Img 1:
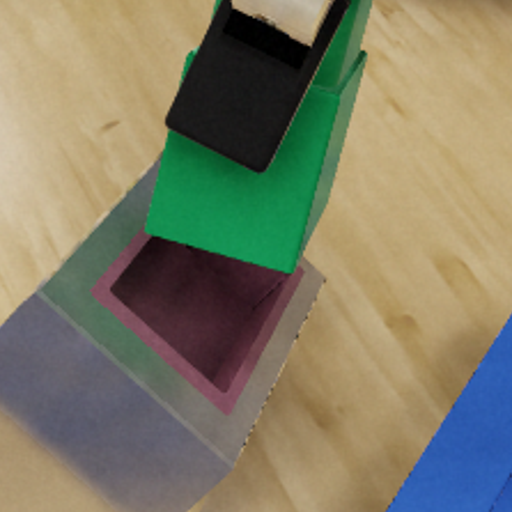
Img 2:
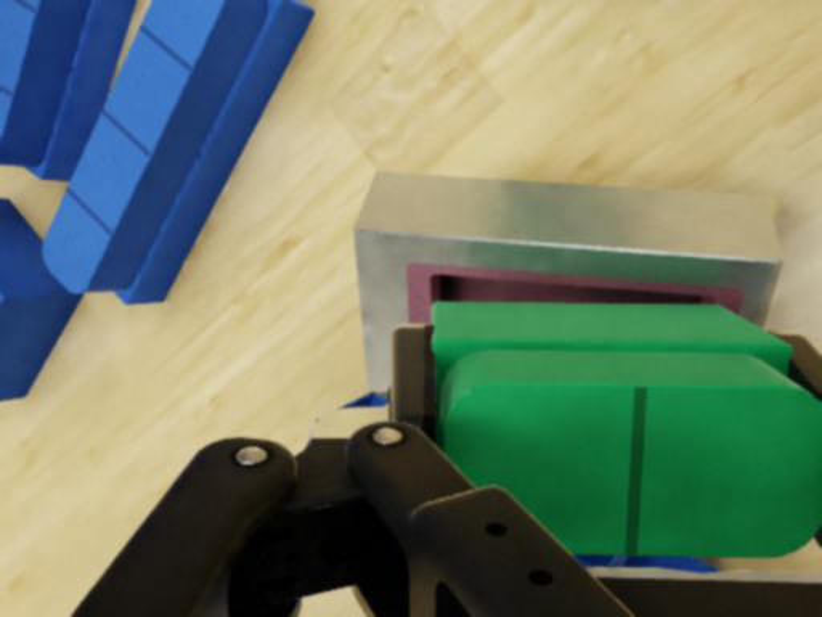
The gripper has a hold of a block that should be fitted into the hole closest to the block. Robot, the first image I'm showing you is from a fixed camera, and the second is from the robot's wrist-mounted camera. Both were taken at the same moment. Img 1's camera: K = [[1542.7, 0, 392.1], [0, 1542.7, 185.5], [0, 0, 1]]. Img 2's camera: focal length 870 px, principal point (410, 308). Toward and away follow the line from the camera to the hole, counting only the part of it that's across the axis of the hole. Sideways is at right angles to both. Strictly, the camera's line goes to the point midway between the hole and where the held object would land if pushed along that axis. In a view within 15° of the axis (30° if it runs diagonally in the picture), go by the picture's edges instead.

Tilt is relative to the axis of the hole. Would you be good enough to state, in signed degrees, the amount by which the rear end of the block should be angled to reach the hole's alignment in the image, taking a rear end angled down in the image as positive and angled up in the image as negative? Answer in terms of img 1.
+29°

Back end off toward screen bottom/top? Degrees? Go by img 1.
Toward screen top, 29°

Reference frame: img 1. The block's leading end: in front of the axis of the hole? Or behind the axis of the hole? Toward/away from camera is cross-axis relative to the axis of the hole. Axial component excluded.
Behind

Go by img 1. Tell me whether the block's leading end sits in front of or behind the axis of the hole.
Behind

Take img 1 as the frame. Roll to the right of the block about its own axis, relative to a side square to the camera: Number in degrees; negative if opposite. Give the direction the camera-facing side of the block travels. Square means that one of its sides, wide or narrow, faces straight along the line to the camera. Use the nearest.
-6

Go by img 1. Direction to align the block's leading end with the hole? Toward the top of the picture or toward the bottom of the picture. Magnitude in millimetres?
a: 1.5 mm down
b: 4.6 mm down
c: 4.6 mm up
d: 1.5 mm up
b

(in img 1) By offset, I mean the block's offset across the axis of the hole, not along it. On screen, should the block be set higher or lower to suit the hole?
lower
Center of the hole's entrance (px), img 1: (208, 280)
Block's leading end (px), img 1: (243, 216)
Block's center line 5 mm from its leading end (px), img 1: (249, 194)
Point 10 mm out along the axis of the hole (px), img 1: (237, 251)
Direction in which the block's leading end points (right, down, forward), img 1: [-0.26, 0.94, 0.23]
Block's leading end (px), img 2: (573, 372)
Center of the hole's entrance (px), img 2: (564, 338)
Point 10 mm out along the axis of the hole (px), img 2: (562, 366)
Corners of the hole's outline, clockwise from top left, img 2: (430, 273), (716, 296), (691, 399), (432, 374)
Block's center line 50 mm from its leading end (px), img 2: (623, 452)
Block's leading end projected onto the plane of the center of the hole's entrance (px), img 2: (576, 325)
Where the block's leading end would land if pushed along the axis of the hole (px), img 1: (197, 262)

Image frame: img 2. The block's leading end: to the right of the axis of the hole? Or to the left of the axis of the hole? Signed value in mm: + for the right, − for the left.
2.6
